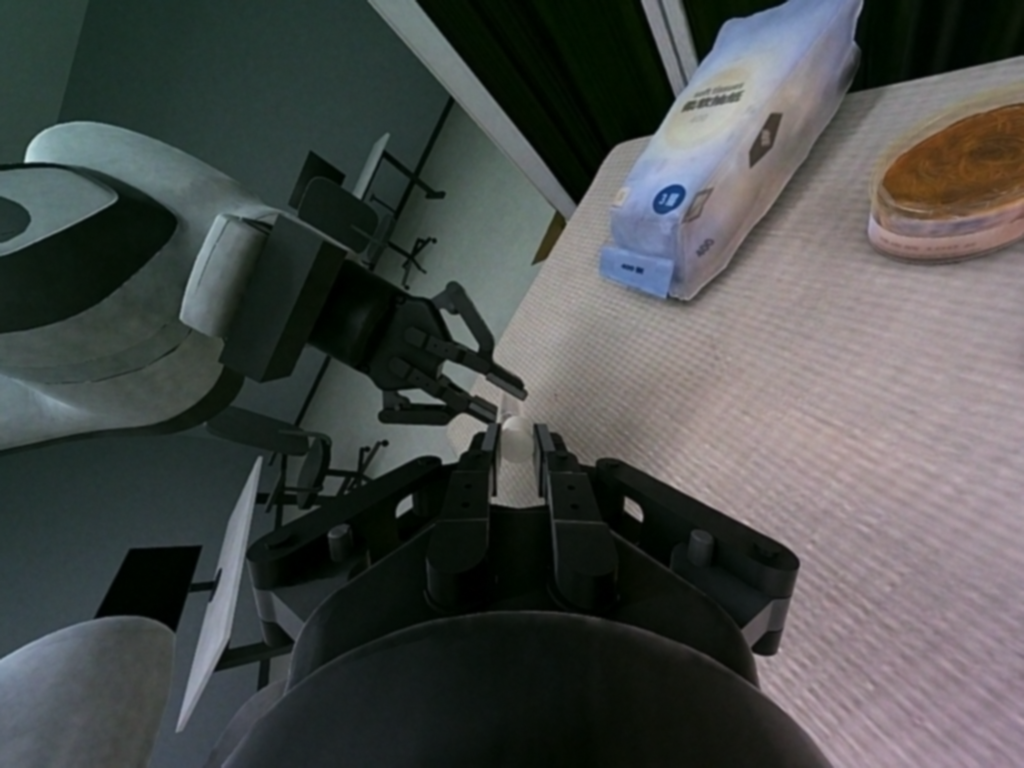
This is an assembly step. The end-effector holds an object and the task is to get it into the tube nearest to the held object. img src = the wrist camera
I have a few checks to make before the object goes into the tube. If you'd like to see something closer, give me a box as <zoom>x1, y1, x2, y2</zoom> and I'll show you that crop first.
<zoom>460, 380, 560, 480</zoom>
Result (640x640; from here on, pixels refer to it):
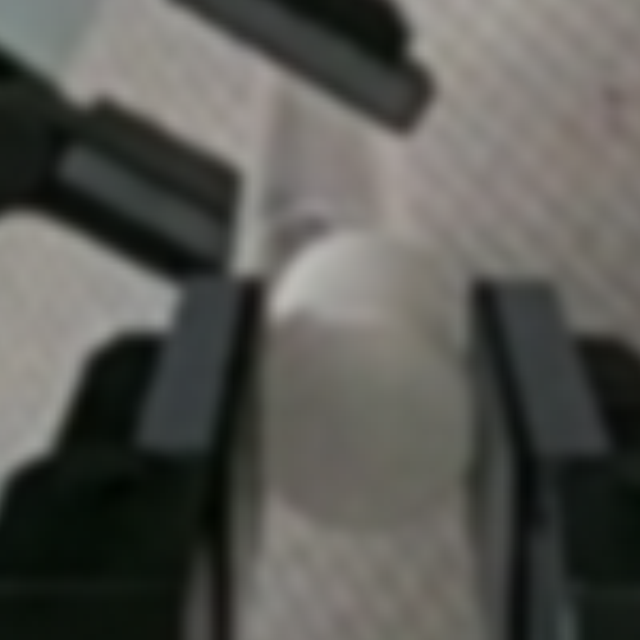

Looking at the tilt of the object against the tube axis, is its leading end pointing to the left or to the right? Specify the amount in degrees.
Right, 1°

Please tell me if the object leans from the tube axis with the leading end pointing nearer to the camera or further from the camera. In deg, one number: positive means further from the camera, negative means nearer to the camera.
1

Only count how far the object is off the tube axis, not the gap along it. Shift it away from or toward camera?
Away
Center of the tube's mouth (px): [324, 294]
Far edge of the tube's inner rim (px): [327, 373]
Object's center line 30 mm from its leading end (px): [362, 428]
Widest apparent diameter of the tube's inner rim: 166 px
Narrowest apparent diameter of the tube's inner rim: 157 px
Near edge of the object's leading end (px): [357, 226]
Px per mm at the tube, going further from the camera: 9.0
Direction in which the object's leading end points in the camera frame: [0.01, -0.18, 0.98]
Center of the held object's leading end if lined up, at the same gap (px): [325, 351]
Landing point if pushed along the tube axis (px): [356, 253]
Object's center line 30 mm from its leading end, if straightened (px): [369, 432]
